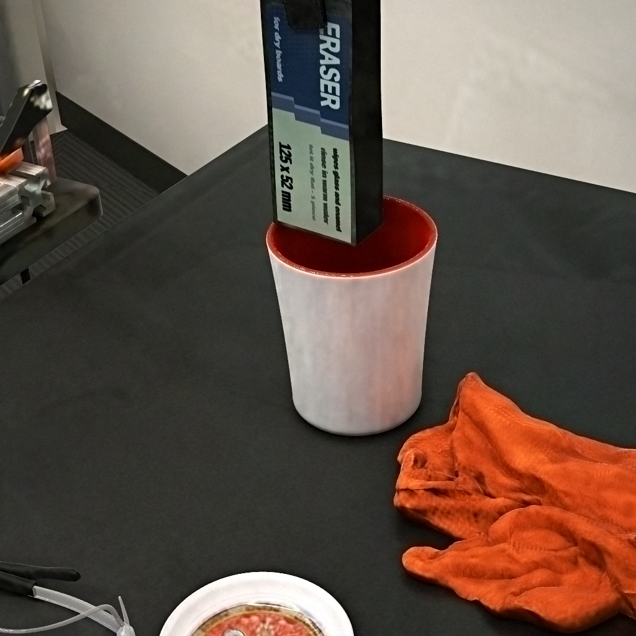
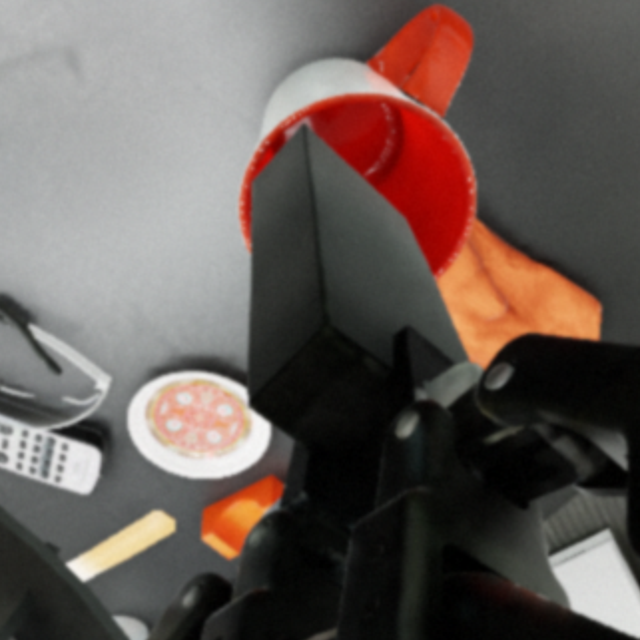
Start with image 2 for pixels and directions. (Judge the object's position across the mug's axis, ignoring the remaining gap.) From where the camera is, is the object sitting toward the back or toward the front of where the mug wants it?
front
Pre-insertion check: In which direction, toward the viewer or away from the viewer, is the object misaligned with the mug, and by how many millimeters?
Toward the viewer, 9 mm
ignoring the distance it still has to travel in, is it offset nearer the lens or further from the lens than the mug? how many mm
nearer the lens, 9 mm
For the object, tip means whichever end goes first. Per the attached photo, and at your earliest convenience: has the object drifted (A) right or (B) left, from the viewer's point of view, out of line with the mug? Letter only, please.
B
